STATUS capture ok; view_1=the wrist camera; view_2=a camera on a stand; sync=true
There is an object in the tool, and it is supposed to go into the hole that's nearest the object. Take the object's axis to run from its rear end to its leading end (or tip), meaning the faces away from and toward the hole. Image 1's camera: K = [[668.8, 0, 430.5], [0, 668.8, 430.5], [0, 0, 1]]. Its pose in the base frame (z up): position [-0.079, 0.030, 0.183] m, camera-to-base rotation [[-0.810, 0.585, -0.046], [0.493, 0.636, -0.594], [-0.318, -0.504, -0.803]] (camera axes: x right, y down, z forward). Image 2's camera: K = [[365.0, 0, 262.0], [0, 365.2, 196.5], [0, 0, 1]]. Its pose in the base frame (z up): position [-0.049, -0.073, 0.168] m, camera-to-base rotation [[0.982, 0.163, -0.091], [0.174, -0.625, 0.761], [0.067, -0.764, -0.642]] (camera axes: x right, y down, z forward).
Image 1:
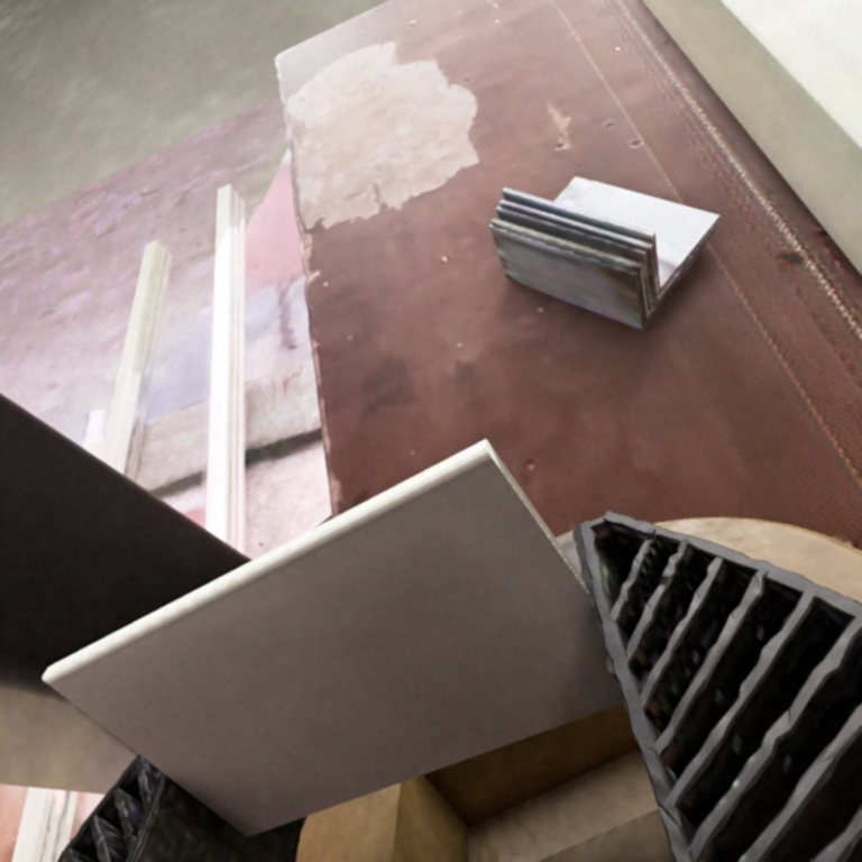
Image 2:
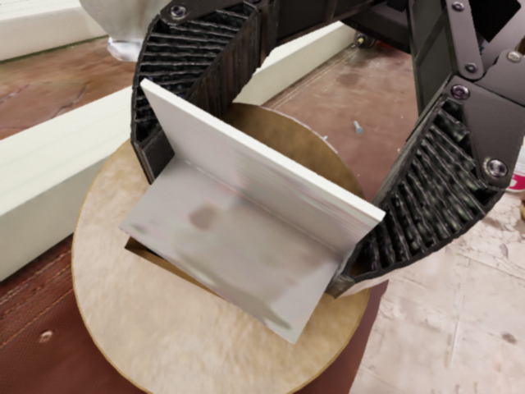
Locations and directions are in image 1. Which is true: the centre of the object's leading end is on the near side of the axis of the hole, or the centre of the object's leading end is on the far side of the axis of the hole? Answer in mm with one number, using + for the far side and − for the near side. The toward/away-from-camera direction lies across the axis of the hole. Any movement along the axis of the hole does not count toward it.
0
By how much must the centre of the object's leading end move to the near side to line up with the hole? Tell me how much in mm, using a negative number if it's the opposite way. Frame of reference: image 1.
0
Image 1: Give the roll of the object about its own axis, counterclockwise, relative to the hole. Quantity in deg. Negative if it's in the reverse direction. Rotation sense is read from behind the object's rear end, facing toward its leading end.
-6
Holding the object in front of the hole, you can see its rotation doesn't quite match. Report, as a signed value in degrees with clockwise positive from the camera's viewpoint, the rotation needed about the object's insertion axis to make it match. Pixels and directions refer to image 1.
-6 degrees
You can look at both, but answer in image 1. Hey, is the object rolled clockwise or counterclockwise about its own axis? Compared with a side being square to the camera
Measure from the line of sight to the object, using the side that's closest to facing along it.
Clockwise
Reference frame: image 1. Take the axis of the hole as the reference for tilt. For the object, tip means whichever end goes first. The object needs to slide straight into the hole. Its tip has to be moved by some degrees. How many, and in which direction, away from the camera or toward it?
9 degrees, toward the camera.
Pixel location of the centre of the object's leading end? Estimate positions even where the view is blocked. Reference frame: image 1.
[435, 675]
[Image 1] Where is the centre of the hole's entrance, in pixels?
[559, 749]
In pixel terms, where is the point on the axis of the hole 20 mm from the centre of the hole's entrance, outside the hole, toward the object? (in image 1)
[487, 653]
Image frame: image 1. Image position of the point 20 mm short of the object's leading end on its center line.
[349, 580]
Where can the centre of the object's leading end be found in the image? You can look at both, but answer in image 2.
[231, 239]
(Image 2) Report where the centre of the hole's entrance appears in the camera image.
[219, 244]
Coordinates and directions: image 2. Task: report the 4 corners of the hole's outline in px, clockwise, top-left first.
[166, 169], [318, 241], [278, 327], [123, 248]
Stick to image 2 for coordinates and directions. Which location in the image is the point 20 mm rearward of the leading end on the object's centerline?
[224, 219]
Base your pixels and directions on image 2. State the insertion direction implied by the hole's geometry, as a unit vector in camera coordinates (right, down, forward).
[0.06, 0.19, 0.98]
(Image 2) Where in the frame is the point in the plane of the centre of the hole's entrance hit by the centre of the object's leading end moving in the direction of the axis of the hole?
[241, 244]
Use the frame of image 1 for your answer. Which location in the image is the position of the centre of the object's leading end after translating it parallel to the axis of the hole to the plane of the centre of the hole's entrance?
[522, 785]
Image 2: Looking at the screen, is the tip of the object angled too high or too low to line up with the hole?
Too low
